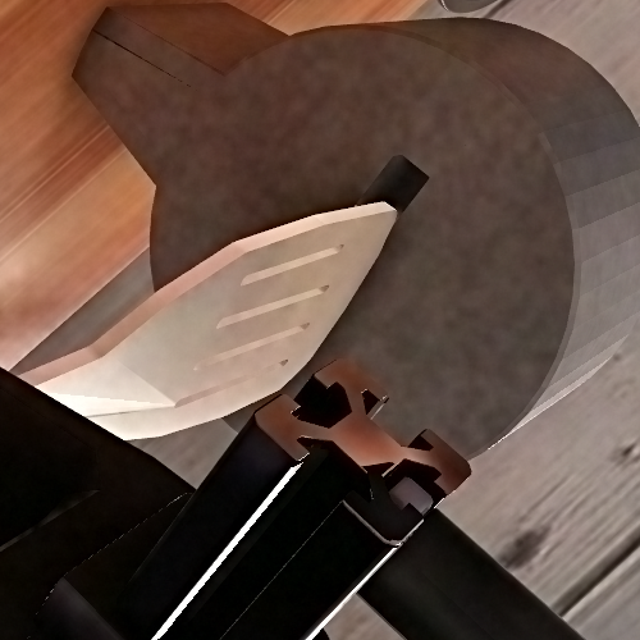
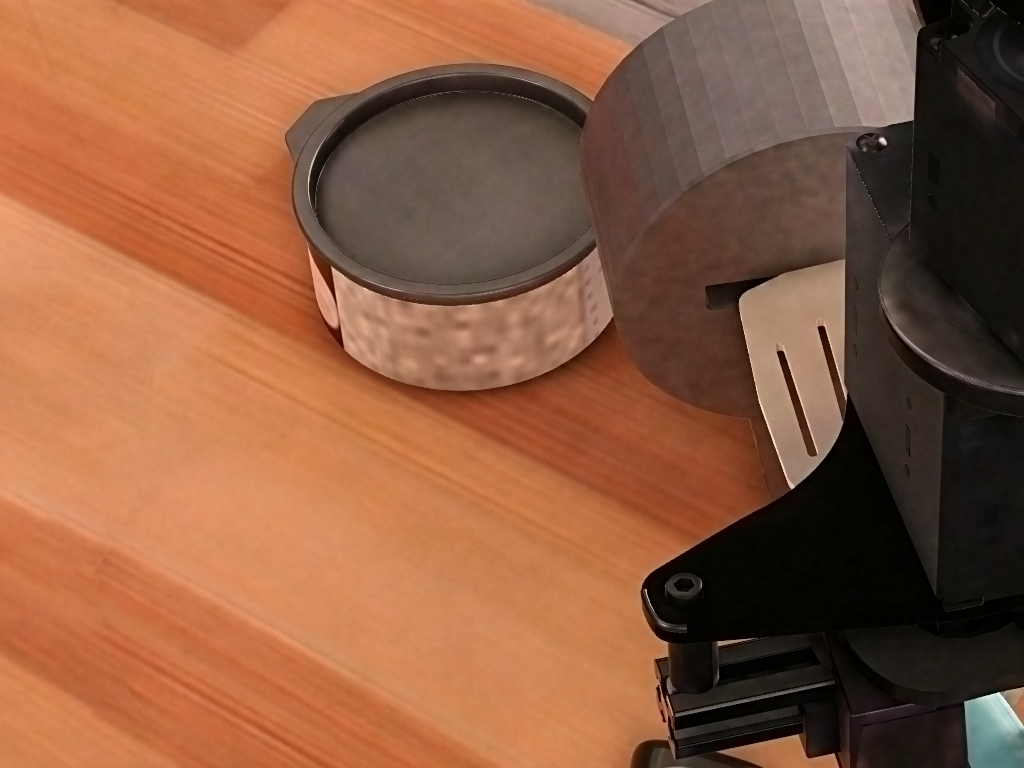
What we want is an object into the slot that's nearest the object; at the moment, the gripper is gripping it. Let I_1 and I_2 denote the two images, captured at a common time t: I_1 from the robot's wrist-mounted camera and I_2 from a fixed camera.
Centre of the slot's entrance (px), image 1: (336, 264)
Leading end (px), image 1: (347, 293)
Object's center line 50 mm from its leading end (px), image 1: (150, 359)
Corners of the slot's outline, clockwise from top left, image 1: (396, 149), (430, 177), (282, 367), (254, 340)
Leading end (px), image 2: (830, 265)
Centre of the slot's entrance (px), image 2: (816, 283)
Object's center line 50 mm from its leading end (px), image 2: (899, 490)
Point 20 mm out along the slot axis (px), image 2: (842, 366)
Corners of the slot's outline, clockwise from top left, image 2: (705, 286), (928, 253), (926, 280), (705, 312)
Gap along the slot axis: 0.5 mm
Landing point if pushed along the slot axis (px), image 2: (829, 263)
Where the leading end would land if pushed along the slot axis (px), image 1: (348, 293)
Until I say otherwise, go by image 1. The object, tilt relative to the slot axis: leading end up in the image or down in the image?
Down
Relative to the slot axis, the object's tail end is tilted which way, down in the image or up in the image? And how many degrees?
Up, 2°
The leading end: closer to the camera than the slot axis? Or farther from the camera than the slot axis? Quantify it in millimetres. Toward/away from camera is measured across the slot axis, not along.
Closer, 0.3 mm
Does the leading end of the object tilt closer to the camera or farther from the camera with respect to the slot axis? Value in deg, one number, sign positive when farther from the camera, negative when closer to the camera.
-1
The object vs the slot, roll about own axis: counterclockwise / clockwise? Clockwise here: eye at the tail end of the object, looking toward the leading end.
Counterclockwise
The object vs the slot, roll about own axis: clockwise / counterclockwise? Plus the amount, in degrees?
Counterclockwise, 6°
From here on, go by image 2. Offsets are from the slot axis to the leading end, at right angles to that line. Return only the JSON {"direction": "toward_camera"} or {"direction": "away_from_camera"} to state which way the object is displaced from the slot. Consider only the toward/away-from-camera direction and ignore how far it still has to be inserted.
{"direction": "toward_camera"}
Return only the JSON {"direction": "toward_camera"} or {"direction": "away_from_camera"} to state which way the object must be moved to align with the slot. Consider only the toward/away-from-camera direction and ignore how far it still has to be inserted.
{"direction": "away_from_camera"}
